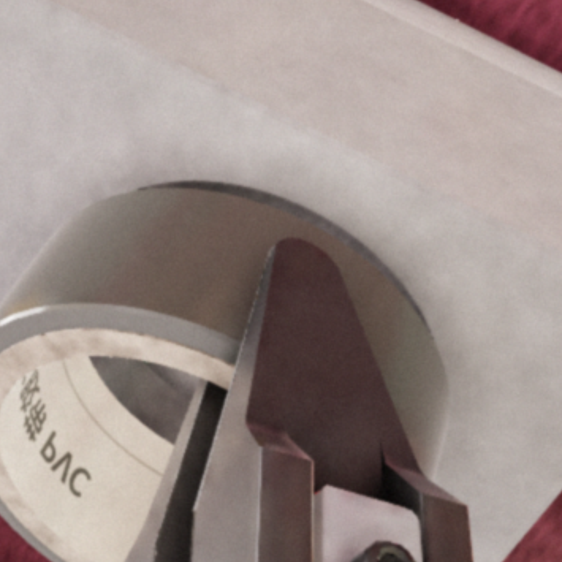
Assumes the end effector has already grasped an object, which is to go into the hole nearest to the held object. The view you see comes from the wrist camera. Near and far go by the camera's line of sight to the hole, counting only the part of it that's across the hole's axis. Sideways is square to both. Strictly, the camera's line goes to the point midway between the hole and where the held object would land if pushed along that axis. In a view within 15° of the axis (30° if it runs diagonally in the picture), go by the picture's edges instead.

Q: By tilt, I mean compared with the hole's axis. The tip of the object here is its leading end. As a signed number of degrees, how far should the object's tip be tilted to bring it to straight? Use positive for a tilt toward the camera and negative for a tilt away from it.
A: -4°
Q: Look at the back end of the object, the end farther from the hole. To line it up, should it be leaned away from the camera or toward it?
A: Toward it
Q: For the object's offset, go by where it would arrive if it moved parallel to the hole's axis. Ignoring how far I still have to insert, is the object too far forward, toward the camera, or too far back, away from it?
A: It's too far forward.
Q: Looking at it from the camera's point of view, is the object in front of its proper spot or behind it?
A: front
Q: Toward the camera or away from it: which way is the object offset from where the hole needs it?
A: Toward
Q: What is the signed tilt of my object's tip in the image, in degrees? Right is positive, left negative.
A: -2°
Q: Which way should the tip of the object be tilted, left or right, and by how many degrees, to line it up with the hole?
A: Right, 2 degrees
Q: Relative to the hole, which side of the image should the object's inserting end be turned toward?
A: Right
